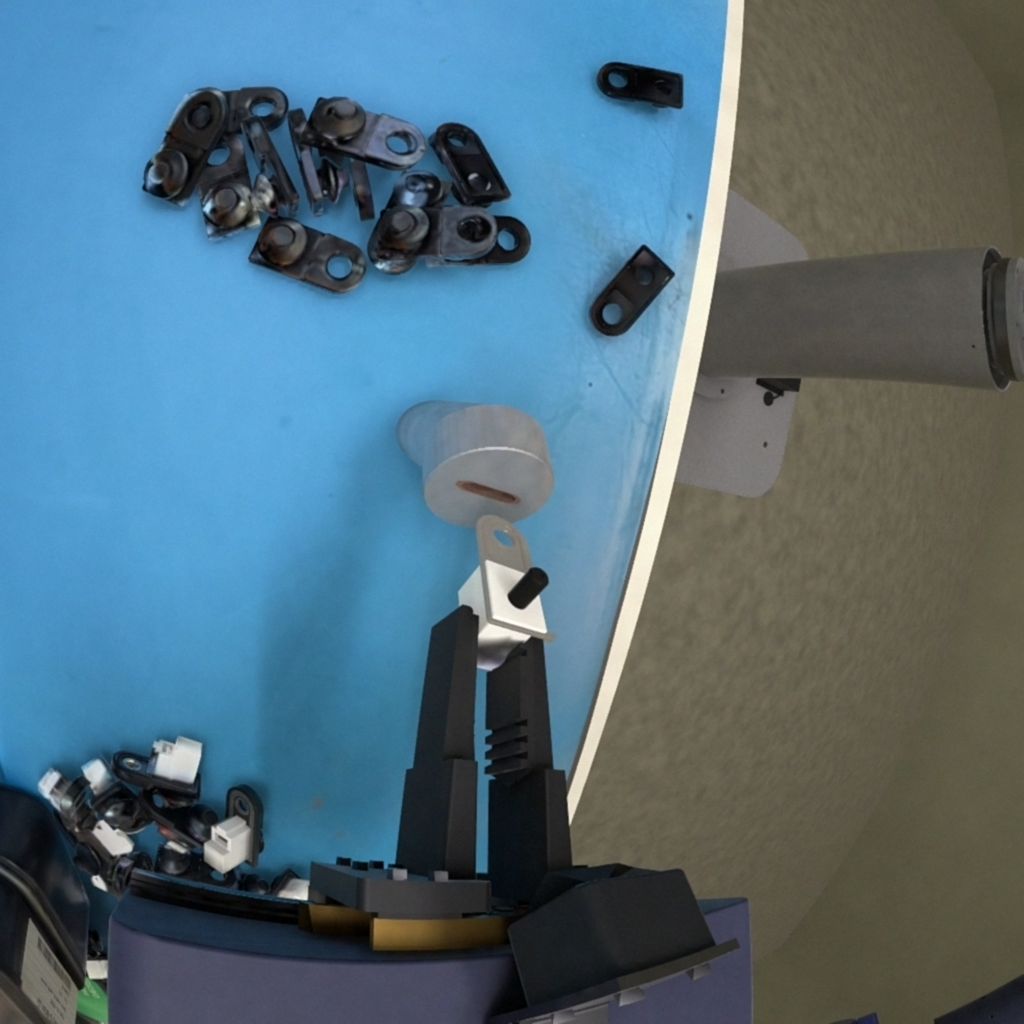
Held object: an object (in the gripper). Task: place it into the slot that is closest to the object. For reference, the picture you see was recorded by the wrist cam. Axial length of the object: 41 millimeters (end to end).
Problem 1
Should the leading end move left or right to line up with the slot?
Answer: Left
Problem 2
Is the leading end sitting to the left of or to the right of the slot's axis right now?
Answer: Right
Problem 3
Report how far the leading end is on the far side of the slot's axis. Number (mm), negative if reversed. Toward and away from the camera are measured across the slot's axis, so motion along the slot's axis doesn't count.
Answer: 0
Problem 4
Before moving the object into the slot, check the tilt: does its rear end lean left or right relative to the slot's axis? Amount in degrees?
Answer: Right, 1°
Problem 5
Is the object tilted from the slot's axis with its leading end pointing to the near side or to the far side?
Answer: Far side
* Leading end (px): [499, 518]
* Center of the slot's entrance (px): [489, 492]
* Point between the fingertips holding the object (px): [486, 629]
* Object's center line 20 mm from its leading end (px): [507, 567]
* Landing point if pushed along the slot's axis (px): [496, 491]
